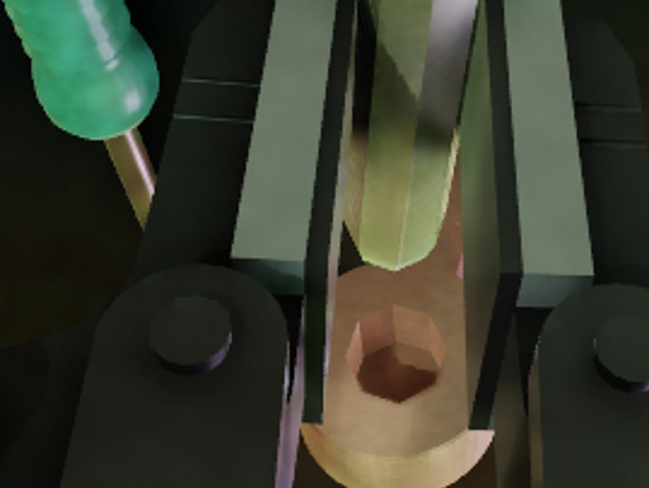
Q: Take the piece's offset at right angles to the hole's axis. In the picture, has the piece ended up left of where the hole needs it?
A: No
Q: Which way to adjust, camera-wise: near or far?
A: Near.
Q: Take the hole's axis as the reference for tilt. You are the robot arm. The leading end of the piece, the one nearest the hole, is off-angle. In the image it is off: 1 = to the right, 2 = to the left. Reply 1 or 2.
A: 2
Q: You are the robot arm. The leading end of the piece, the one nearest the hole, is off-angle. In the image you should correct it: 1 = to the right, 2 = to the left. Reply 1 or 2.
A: 1
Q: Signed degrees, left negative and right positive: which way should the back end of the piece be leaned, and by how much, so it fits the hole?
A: -5°
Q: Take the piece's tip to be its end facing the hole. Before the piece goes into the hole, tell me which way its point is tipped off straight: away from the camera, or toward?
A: Away
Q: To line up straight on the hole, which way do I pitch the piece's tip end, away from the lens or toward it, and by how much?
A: Toward the lens, 2°
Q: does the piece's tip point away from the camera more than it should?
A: yes
